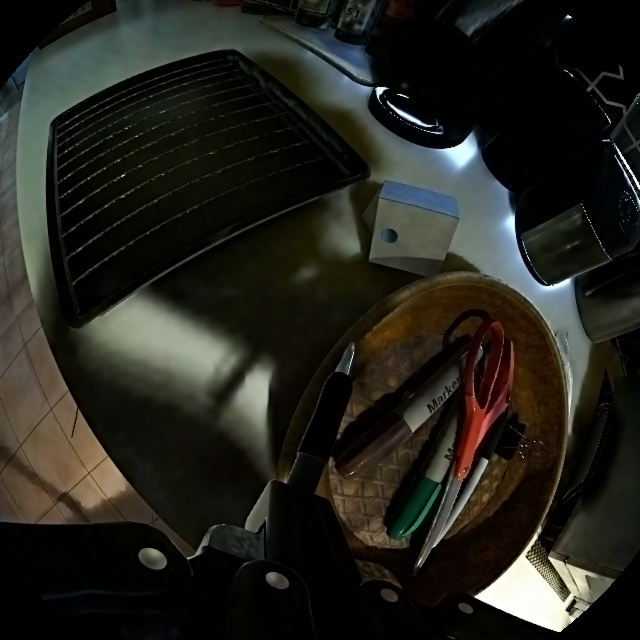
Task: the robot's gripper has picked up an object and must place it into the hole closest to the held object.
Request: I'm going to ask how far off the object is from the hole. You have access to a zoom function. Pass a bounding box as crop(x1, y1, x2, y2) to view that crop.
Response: crop(210, 180, 500, 470)
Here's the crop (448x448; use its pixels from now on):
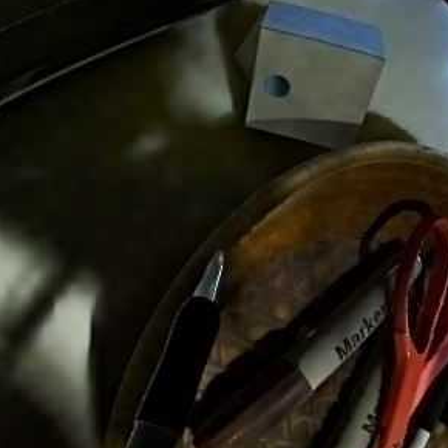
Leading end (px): [221, 253]
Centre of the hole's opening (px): [276, 86]
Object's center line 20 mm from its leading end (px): [198, 319]
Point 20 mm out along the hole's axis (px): [270, 112]
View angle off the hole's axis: 32 degrees
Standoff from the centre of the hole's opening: 93 mm
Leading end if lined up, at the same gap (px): [228, 267]
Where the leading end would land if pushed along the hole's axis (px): [273, 74]
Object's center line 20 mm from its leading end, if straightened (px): [200, 319]
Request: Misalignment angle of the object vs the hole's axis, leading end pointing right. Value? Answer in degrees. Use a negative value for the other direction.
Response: +1
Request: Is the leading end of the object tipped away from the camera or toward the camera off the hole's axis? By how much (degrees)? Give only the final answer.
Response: 0 degrees
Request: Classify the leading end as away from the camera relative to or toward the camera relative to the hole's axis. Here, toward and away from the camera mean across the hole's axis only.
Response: Toward
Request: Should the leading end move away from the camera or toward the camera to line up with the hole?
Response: Away
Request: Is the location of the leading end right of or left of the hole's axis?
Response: Left
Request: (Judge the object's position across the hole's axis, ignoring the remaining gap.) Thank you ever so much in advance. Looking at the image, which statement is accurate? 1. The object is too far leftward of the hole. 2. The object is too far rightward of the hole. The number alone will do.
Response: 1
